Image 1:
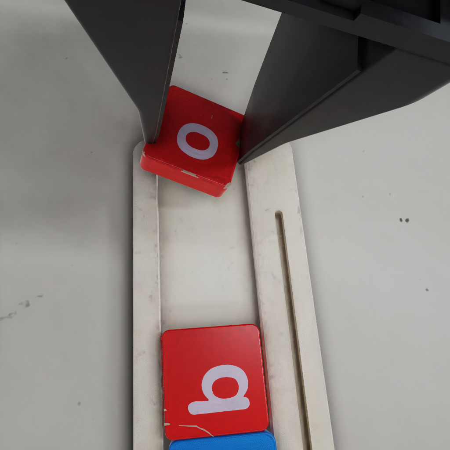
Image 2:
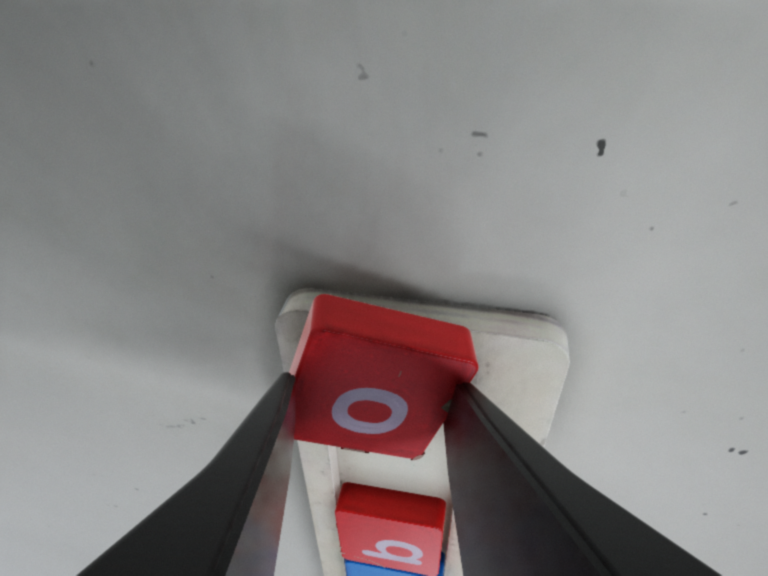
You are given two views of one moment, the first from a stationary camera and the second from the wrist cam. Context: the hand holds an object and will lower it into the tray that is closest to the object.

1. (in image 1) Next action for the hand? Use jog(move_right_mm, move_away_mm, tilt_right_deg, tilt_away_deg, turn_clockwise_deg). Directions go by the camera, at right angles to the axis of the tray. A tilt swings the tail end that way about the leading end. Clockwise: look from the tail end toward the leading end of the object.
jog(6.3, -31.3, -13, -2, -20)
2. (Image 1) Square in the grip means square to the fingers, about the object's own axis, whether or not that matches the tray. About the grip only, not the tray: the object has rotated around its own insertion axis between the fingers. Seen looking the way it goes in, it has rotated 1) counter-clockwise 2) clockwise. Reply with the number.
2
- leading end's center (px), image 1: (193, 148)
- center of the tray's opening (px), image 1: (206, 234)
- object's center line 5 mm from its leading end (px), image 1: (196, 141)
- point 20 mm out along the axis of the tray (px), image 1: (208, 214)
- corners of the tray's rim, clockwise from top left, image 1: (155, 149), (245, 147), (263, 330), (159, 337)
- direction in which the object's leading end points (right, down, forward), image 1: [-0.30, 0.34, 0.89]
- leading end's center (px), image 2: (372, 366)
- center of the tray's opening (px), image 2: (392, 438)
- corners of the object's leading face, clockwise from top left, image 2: (316, 290), (475, 327), (415, 425), (279, 400)
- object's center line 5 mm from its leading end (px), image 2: (372, 385)
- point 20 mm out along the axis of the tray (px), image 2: (376, 514)
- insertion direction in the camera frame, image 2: [0.19, -0.63, 0.76]
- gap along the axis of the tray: 5.5 mm
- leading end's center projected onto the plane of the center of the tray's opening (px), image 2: (377, 347)
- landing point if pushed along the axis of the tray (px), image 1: (192, 155)
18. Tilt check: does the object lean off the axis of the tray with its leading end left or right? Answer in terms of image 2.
left
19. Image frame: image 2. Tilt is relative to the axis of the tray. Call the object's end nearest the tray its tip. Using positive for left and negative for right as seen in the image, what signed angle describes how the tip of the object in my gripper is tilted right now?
13°
